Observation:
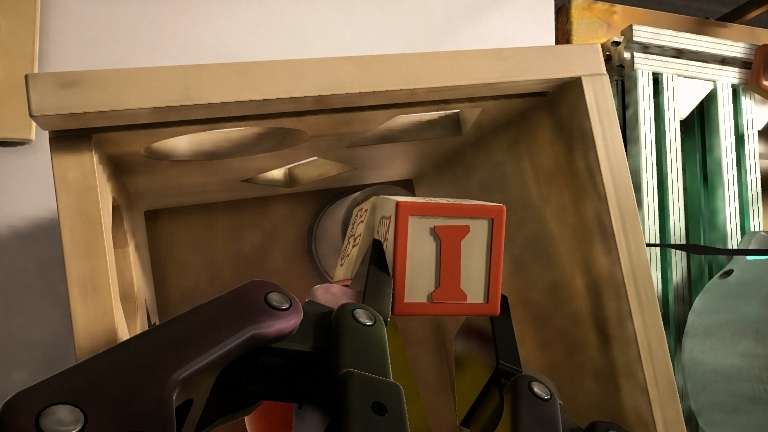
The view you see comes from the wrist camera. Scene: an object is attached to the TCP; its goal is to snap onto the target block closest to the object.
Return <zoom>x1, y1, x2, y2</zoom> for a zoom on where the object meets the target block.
<zoom>310, 130, 510, 330</zoom>
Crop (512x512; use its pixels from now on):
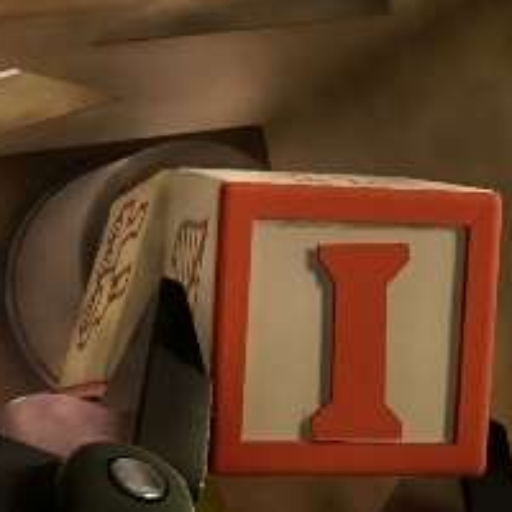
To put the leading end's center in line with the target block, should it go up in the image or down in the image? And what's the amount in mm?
0.2 mm up
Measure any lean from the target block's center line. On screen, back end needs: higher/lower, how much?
Higher, 11°
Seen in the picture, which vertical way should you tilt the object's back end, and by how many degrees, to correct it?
Up, 11°
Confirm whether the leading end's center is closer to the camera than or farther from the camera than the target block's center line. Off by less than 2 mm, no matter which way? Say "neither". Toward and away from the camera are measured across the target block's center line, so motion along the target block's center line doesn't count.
neither
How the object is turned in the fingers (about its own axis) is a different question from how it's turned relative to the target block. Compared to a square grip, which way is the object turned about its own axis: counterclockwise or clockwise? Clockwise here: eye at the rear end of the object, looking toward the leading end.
counterclockwise
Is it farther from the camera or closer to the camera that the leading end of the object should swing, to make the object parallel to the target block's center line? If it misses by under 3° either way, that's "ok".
closer
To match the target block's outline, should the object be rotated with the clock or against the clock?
with
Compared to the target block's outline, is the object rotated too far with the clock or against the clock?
against
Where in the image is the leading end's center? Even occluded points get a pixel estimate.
[284, 296]
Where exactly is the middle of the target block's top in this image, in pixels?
[239, 307]
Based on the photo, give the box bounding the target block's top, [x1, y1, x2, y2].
[100, 162, 370, 451]
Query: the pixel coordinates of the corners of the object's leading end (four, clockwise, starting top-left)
[167, 166], [411, 177], [396, 421], [155, 418]
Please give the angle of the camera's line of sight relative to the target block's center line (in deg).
19
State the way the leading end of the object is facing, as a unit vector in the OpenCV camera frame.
[-0.18, -0.08, 0.98]
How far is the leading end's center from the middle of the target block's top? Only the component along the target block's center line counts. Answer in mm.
17.9 mm
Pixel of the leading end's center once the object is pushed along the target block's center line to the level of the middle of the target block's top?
[238, 309]
